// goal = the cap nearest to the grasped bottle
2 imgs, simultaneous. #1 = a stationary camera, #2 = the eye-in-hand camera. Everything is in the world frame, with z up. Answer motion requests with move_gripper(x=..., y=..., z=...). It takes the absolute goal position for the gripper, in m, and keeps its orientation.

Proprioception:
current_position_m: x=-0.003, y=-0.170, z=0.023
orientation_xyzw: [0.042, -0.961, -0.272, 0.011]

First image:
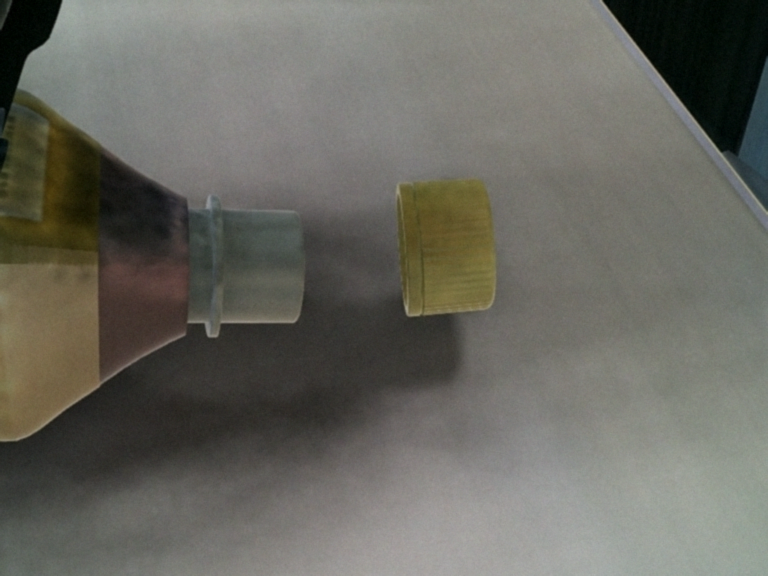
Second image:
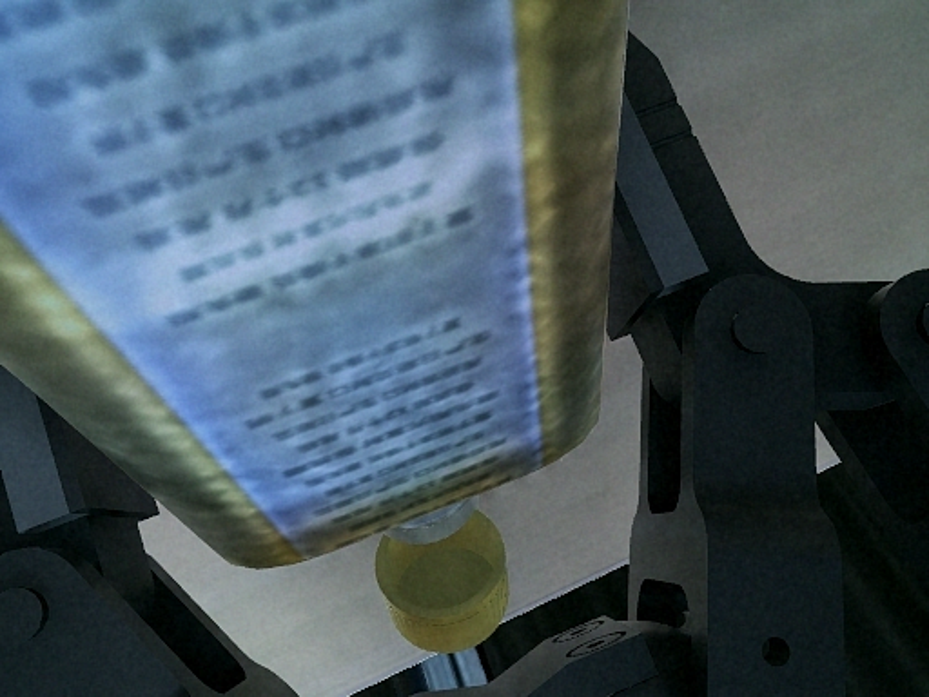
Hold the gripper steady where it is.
move_gripper(x=-0.003, y=-0.170, z=0.023)
